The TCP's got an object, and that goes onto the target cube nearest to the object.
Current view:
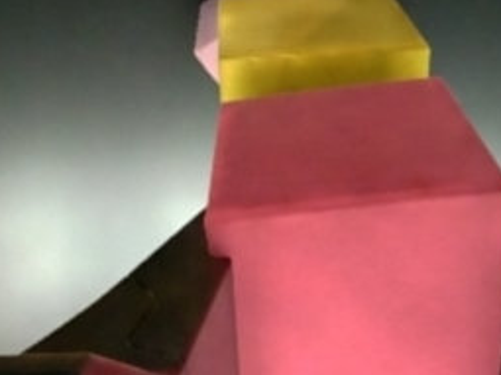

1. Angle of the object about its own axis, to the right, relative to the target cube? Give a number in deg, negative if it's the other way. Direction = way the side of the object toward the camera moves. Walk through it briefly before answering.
Across its leading end, its midline runs from [232, 197] to [445, 175]
Matched to the target cube, that would run from [232, 191] to [445, 181]
So it's rolled about 4° to the left
Answer: -4
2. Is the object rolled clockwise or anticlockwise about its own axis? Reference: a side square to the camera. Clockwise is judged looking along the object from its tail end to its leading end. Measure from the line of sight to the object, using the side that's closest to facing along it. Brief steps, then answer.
Across its leading end, its midline runs from [232, 197] to [445, 175]
Square to the camera, that would run from [234, 206] to [444, 165]
So it's rolled about 6° clockwise
Answer: clockwise
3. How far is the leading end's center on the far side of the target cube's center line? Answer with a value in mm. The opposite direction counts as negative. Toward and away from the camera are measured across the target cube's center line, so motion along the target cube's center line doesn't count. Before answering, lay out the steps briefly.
Leading end at [338, 186], target cube at [325, 145]
Gap along the axis ≈ 6.3 mm
Pushed straight on, it lands at [332, 166]
Its miss has a component of 22.3 px further from the camera
Scale that way ≈ 4.98 px/mm
Offset = 22.3 / 4.98 = 4.5 mm
Answer: 4.5
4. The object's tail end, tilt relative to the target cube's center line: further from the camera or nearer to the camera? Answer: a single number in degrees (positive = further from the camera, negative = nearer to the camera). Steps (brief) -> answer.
If it were straight, the object would be seen about 34° from end-on
It's seen about 31° from end-on
Its tail end leans 34 - 31 = 3° nearer to the camera, so its leading end points further from the camera
Answer: -3
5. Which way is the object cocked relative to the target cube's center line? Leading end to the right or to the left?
right
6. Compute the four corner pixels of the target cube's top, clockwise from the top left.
[216, 58], [432, 44], [422, 222], [230, 235]
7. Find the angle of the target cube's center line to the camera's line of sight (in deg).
30 degrees
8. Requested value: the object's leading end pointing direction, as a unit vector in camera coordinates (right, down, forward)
[0.00, -0.36, 0.93]
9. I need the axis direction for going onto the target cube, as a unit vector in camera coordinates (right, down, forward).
[-0.05, -0.40, 0.92]
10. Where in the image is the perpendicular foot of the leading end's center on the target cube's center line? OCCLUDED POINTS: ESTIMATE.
[331, 164]
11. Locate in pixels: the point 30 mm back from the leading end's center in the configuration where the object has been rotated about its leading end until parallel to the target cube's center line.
[372, 314]
